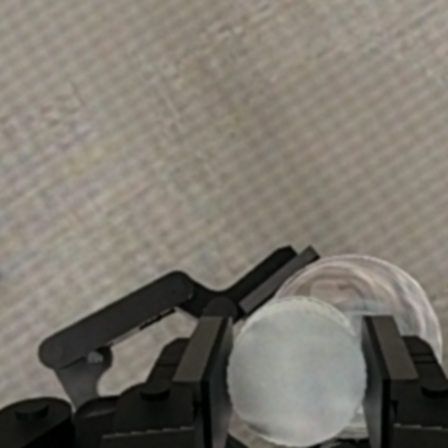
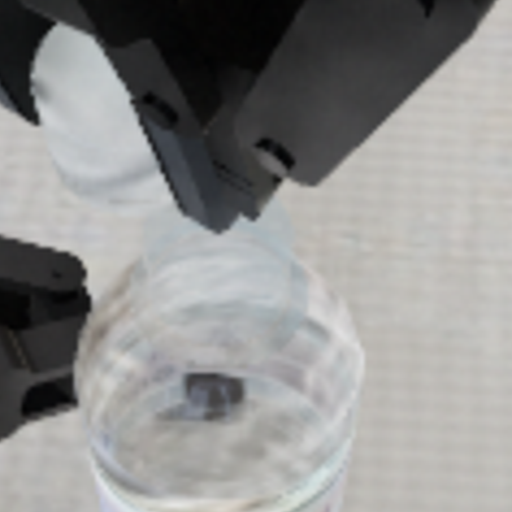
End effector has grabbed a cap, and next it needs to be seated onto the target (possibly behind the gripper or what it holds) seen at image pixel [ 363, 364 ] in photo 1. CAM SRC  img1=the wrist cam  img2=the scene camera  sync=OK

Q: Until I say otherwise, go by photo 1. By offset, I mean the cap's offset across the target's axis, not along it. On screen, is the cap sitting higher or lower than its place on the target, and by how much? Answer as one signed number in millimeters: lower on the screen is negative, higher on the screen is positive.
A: +2 mm
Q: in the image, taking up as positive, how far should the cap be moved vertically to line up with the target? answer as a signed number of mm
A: -2 mm
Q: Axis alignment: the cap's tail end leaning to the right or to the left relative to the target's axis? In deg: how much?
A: left, 1°
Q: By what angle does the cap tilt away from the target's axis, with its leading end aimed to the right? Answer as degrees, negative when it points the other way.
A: 1
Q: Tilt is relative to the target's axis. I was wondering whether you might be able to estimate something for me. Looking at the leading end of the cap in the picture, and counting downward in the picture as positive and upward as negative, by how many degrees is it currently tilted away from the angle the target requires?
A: -6°
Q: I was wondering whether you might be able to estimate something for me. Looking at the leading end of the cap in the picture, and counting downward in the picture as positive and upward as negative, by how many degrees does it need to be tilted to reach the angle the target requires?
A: +6°
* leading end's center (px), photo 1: (297, 361)
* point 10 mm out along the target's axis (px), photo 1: (367, 370)
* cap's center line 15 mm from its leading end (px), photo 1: (295, 377)
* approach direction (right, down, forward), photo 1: [-0.01, 0.01, 1.00]
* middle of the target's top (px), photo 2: (218, 233)
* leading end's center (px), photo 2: (143, 134)
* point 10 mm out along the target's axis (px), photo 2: (218, 193)
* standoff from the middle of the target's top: 10 mm
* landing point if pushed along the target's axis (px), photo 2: (147, 177)
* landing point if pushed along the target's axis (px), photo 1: (297, 356)
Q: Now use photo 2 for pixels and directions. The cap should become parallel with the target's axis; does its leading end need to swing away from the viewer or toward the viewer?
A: toward
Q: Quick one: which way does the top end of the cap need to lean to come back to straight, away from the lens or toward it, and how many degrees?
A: Away from the lens, 4°
